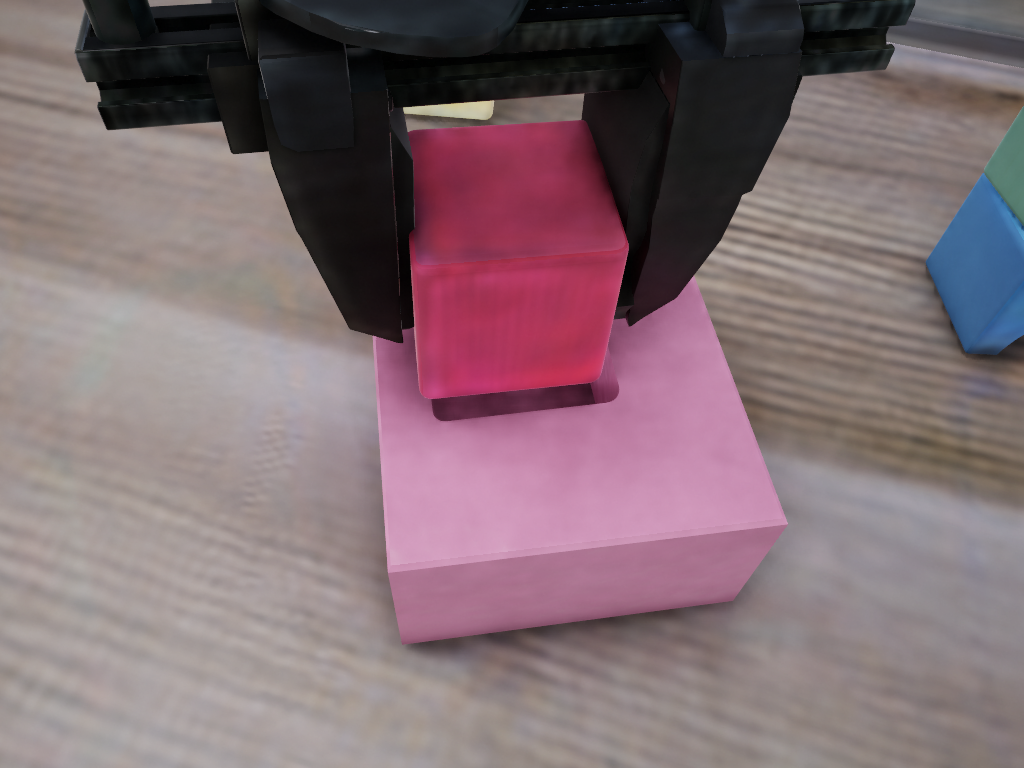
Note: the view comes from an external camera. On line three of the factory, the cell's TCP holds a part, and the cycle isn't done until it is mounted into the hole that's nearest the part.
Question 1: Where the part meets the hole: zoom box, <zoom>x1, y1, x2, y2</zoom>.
<zoom>310, 160, 680, 530</zoom>
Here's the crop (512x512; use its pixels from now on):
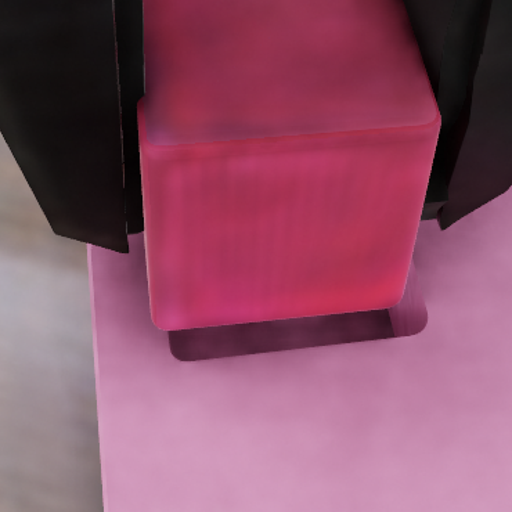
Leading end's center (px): (264, 226)
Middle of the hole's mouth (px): (283, 243)
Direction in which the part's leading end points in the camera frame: [-0.04, 0.60, 0.80]
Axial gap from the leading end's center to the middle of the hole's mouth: 5.5 mm
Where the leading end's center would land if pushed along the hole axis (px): (262, 254)
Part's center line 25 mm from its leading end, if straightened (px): (272, 73)

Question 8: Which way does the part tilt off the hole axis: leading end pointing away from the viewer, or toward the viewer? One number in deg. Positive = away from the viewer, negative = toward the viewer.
-1.5

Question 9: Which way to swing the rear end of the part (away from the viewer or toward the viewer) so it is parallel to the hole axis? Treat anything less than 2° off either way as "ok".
ok

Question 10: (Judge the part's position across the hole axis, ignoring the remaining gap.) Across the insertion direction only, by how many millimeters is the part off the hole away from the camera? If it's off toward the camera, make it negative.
-2.0 mm

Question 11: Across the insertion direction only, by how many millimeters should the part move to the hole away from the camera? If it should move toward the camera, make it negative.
+2.0 mm

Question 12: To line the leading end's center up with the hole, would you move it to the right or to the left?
Right

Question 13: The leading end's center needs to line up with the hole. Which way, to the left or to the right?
Right

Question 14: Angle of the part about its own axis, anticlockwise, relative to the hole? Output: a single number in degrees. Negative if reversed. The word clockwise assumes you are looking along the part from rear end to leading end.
-0.6

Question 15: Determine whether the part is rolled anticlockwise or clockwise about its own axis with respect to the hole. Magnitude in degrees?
Clockwise, 0.6°

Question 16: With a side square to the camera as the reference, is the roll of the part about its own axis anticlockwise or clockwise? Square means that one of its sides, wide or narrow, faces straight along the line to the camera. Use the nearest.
Anticlockwise
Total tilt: 1.5°
